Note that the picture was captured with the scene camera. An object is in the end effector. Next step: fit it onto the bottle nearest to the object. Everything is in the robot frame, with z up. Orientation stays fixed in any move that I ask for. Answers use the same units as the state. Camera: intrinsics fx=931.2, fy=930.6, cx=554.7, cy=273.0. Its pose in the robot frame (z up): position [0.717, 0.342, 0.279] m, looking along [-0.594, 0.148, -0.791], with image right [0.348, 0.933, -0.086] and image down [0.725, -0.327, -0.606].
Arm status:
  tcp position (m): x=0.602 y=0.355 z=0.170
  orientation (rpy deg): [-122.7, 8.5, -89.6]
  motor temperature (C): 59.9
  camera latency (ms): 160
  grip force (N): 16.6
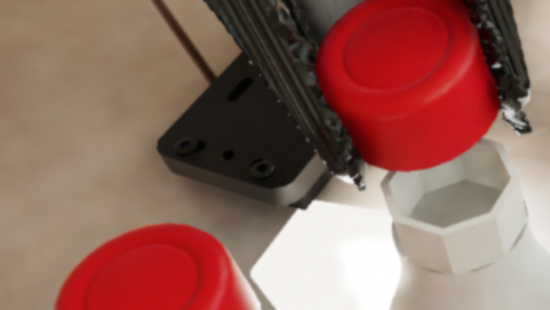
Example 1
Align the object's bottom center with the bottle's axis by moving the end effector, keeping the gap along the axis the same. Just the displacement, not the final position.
x=0.015 y=0.000 z=0.000
